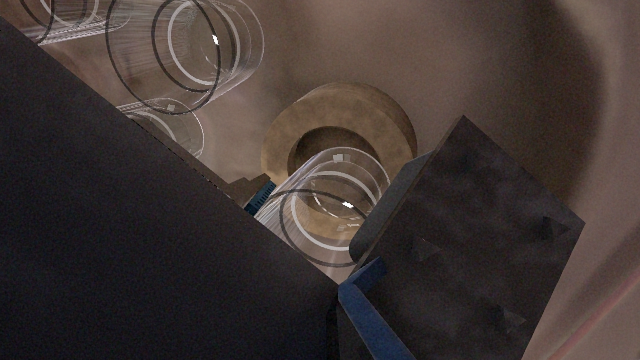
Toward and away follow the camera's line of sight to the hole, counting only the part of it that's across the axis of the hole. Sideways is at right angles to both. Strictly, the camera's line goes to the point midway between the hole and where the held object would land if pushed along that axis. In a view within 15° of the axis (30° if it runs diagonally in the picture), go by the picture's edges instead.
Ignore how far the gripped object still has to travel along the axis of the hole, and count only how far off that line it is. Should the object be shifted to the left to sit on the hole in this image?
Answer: Yes
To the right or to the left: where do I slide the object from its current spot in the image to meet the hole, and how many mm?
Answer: To the left, 9.2 mm
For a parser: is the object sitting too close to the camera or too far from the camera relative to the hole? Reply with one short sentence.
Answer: It is too far from the camera.
